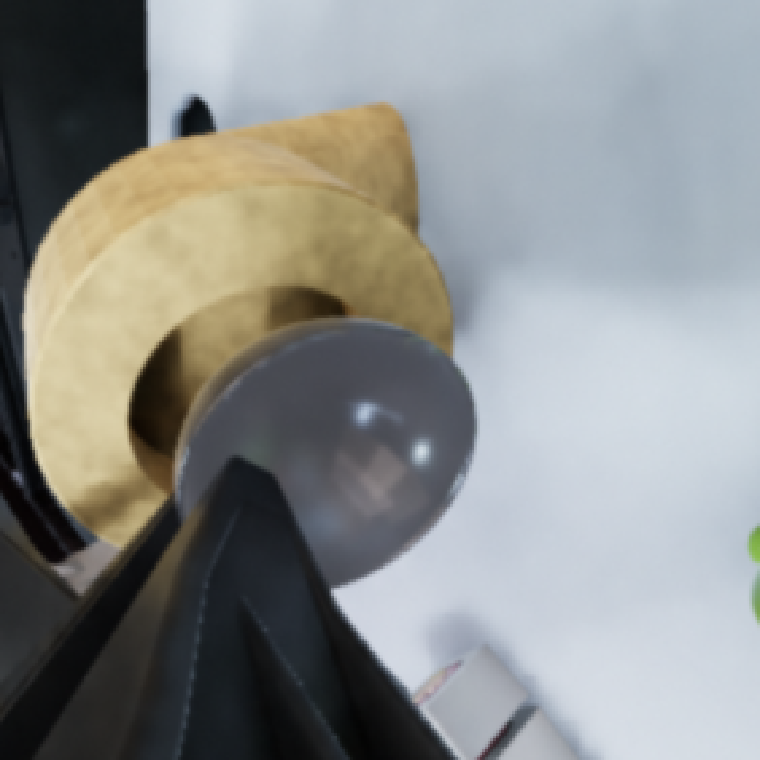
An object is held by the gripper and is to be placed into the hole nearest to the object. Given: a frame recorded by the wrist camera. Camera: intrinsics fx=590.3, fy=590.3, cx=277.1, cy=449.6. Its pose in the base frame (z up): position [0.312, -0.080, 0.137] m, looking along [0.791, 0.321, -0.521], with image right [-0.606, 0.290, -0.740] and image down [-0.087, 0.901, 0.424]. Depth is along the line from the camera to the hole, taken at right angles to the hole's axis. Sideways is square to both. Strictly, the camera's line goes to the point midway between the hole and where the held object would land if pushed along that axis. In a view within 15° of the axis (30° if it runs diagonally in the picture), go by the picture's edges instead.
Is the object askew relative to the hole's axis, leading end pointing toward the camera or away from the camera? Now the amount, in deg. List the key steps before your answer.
Leading end at (285, 403)
20 mm back along its center line: (322, 458)
If it were straight, that would be at (326, 464)
The difference has a component of 7.3 px toward the camera
At about 4.08 px/mm, that's 7.3 / 4.08 = 1.8 mm
Its tail end leans asin(1.8 / 20) = 5° that way, so its leading end points away from the camera
=> away, 5 degrees

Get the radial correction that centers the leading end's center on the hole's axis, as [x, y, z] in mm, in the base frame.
[2.0, 0.7, 3.8]

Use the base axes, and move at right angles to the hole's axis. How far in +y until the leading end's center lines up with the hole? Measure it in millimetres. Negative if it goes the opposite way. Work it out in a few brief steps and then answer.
Move right ≈ -4.3 mm, along [-0.49, -0.25, -0.83]
Move away from the camera ≈ -0.5 mm, along [0.23, 0.89, -0.40]
y: -4.3 × -0.25 + -0.5 × 0.89 = 0.6 mm
=> 0.6

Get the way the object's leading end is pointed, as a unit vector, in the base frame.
[0.86, -0.31, -0.41]

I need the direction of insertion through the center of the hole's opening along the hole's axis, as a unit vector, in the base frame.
[0.84, -0.39, -0.38]

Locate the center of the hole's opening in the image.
(264, 412)

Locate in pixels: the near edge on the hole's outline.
(196, 308)

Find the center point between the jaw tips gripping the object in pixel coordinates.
(219, 484)

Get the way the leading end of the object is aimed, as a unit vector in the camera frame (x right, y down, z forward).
[-0.31, -0.53, 0.79]

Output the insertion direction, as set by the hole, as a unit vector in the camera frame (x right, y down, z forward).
[-0.34, -0.58, 0.74]

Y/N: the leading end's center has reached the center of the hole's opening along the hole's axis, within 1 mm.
yes

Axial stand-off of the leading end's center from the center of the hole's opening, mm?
0.7 mm

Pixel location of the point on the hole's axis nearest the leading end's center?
(265, 414)
